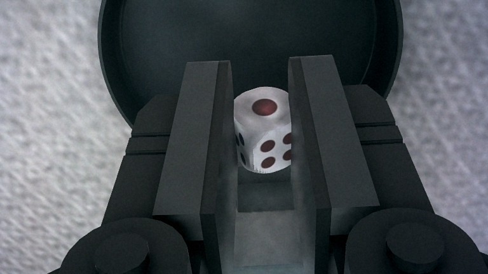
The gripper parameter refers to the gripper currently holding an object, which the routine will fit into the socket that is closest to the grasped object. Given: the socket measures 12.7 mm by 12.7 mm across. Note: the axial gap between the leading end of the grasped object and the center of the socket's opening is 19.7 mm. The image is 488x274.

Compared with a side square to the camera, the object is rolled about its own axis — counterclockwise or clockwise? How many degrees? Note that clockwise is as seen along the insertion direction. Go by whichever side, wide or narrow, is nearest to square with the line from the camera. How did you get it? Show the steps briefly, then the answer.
Across its leading end, its midline runs from [238, 160] to [292, 141]
Square to the camera, that would run from [236, 151] to [296, 150]
So it's rolled about 24° counterclockwise
So: 24 degrees counterclockwise
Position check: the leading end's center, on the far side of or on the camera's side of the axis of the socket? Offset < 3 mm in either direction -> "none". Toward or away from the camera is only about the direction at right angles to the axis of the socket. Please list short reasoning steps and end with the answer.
Leading end at [266, 151], socket at [265, 187]
Gap along the axis ≈ 19.7 mm
Pushed straight in, it lands at [267, 213]
Its miss has a component of 25.9 px towards the camera
Scale that way ≈ 3.77 px/mm
Offset = 25.9 / 3.77 = 6.9 mm
So: camera's side
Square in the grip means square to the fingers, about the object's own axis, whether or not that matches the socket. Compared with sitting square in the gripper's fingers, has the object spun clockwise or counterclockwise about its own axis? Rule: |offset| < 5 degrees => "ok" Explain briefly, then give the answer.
Across its leading end, its midline runs from [238, 160] to [292, 141]
Square in the fingers, that would run from [236, 152] to [295, 149]
So it's rolled about 23° counterclockwise
So: counterclockwise
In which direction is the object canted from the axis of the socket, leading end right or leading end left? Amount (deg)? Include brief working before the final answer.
Leading end at [266, 151]
10 mm back along its center line: [264, 111]
If it were straight, that would be at [264, 112]
The difference has a component of 0.2 px left
At about 5.89 px/mm, that's 0.2 / 5.89 = 0.0 mm
Its back end leans asin(0.0 / 10) = 0° that way
So: 0 degrees
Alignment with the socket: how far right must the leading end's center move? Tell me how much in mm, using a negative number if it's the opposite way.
-0.4
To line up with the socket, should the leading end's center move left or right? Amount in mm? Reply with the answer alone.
0.4 mm left
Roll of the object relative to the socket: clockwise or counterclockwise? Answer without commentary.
counterclockwise
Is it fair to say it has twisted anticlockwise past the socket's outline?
Yes
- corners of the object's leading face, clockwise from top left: [227, 141], [279, 123], [306, 161], [250, 181]
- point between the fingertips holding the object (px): [262, 131]
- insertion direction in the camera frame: [0.05, 0.68, 0.73]
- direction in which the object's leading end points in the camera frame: [0.05, 0.69, 0.72]
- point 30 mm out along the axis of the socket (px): [261, 84]
